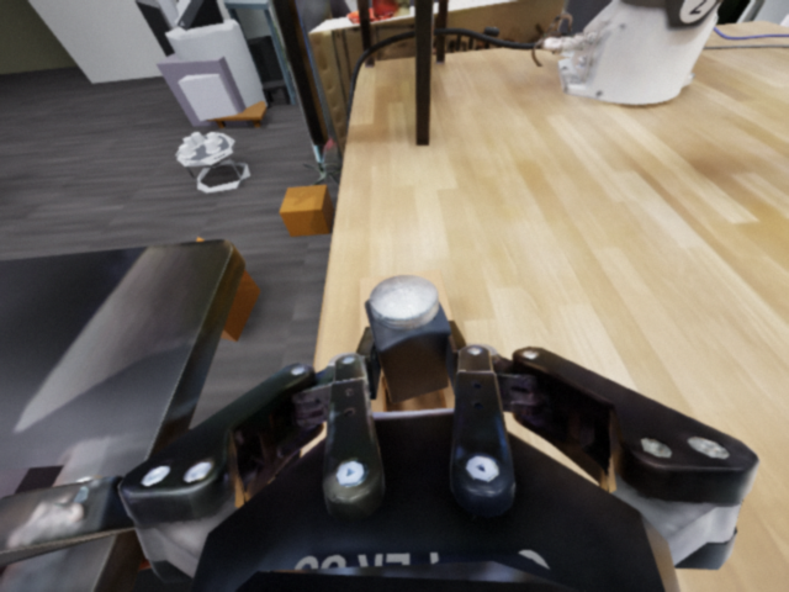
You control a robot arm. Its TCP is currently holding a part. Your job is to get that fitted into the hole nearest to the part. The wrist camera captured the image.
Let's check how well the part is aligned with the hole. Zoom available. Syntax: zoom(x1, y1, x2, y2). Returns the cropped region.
zoom(280, 290, 500, 510)
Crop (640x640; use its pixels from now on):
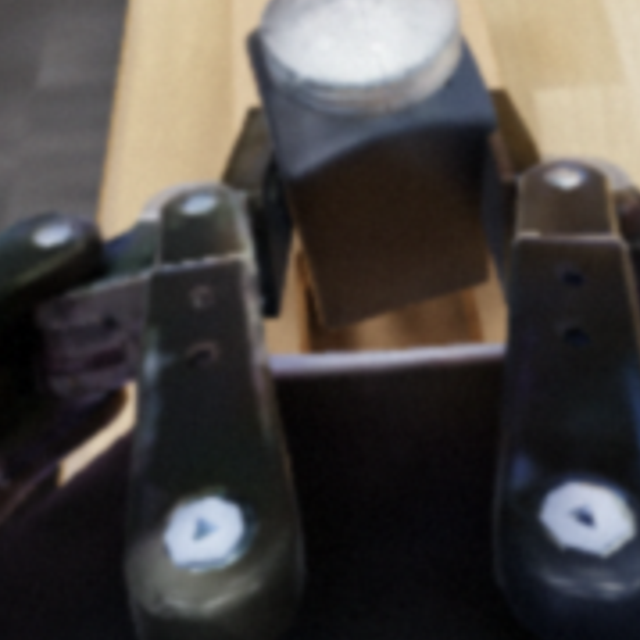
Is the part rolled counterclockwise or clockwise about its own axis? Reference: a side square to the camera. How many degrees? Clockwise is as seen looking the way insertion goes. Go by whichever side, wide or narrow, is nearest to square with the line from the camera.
counterclockwise, 13°
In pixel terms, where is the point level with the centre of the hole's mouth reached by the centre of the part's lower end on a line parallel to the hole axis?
(383, 240)
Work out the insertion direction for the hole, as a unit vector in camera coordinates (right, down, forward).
[0.08, 0.59, 0.80]
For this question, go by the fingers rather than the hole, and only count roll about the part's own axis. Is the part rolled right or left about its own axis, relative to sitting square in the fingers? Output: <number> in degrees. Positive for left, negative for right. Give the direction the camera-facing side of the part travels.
-15
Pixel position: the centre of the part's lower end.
(382, 234)
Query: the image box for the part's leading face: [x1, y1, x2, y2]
[283, 147, 494, 336]
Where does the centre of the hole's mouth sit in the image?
(388, 325)
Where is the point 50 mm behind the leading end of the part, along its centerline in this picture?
(368, 79)
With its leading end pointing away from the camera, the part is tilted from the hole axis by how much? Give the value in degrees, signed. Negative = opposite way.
-9
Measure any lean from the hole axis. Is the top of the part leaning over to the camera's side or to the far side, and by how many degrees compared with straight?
To the far side, 9 degrees.
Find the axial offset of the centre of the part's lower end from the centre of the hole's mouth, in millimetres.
3.5 mm
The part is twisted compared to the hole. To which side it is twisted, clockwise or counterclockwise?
Counterclockwise
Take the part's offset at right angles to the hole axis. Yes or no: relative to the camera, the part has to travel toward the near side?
Yes
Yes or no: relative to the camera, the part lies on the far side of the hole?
Yes
